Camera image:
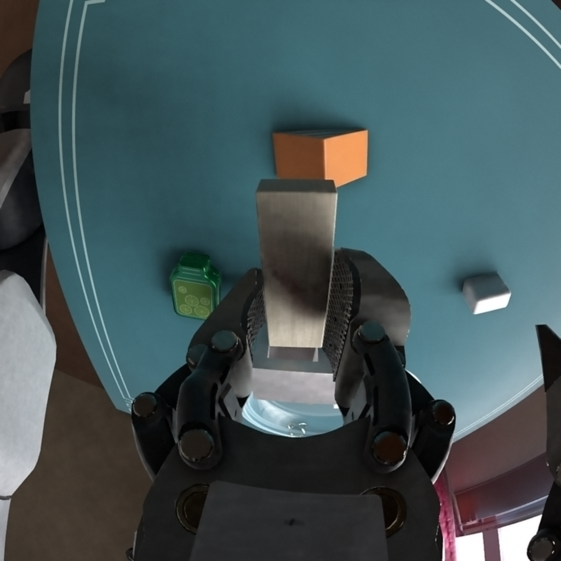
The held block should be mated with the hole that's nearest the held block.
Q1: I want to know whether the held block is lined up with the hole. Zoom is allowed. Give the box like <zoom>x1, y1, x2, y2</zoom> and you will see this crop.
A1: <zoom>160, 100, 440, 380</zoom>
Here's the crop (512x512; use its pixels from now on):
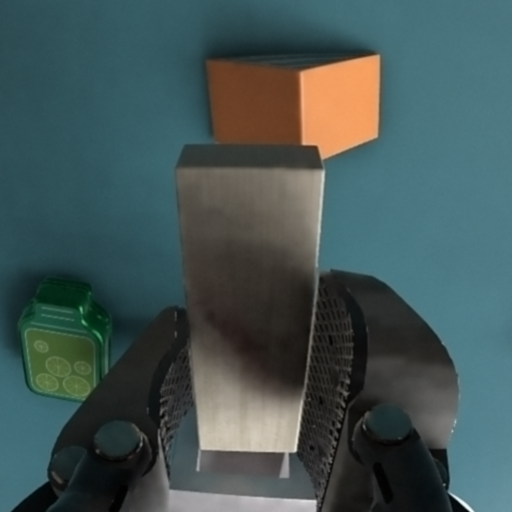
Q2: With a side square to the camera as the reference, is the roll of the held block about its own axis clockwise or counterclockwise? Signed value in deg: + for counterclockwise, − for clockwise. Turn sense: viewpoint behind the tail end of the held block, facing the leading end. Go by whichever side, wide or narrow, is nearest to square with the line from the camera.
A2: -1
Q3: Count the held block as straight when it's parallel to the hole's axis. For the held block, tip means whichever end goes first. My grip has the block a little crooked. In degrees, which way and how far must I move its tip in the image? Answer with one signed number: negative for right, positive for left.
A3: 5°
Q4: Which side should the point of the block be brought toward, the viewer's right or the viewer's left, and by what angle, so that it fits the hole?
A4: The viewer's left, 5°
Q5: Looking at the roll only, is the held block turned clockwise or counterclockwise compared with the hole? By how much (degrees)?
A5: 0°
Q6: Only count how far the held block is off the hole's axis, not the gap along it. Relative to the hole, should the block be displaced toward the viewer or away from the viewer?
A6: Away from the viewer
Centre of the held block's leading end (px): [248, 433]
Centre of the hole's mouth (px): [243, 456]
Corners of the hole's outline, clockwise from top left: [200, 434], [288, 441], [289, 478], [196, 471]
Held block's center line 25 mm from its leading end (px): [249, 378]
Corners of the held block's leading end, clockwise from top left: [203, 414], [294, 417], [296, 453], [199, 450]
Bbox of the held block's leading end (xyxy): [199, 414, 296, 453]
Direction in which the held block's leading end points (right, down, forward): [0.03, 0.76, 0.64]
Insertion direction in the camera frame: [-0.05, 0.76, 0.65]
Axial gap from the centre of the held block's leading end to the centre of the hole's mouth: 14.6 mm
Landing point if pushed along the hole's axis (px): [244, 460]
